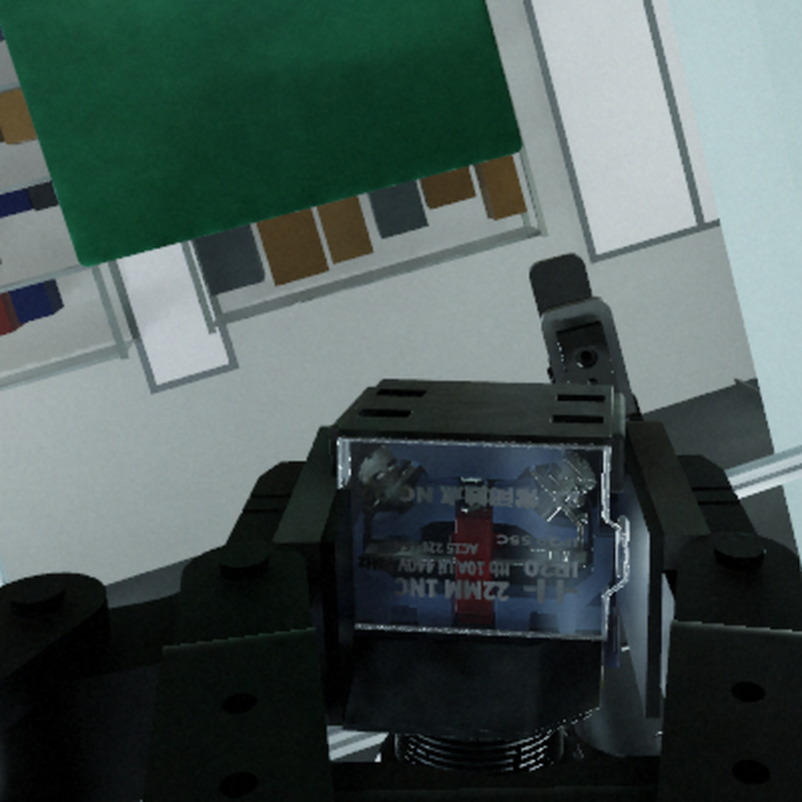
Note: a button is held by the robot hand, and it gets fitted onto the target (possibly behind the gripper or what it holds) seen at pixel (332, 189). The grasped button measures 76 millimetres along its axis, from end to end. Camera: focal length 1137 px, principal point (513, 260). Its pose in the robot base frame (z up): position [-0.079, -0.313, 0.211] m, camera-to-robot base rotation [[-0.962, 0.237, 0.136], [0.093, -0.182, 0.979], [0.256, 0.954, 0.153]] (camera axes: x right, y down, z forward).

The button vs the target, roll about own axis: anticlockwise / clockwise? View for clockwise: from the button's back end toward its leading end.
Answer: anticlockwise
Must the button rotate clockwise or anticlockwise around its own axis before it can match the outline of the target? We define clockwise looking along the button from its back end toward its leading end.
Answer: clockwise
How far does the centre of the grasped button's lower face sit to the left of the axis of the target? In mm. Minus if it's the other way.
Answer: -10.9
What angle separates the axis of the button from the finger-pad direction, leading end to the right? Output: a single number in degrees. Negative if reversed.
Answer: 0.8
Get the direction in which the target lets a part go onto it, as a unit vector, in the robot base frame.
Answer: [0.00, 0.00, -1.00]
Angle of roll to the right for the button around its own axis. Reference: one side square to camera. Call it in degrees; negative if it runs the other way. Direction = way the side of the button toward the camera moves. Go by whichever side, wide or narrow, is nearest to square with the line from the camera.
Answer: -6.8
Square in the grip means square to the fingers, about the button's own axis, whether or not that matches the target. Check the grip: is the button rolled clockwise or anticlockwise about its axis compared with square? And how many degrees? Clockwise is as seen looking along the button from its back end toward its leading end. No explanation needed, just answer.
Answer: 6.8 degrees anticlockwise
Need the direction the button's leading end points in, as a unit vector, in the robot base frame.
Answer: [-0.26, 0.05, -0.96]
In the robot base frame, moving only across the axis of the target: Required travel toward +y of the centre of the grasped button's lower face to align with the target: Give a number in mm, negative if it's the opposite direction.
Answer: -0.6
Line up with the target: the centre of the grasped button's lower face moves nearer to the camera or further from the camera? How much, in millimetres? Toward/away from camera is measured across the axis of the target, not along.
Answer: Hard to tell from this view: probably between 1.0 mm nearer and 15.0 mm further. I'd look again from closer, or from another side.
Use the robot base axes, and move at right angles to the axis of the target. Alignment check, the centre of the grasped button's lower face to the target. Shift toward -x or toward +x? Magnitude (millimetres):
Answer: 11.0 mm +x
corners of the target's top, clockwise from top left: (75, 271), (196, 216), (513, 131), (526, 150)
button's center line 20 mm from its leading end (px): (484, 557)
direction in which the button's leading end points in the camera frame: [0.01, -0.99, -0.13]
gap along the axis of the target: 31.2 mm
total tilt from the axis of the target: 15.3 degrees
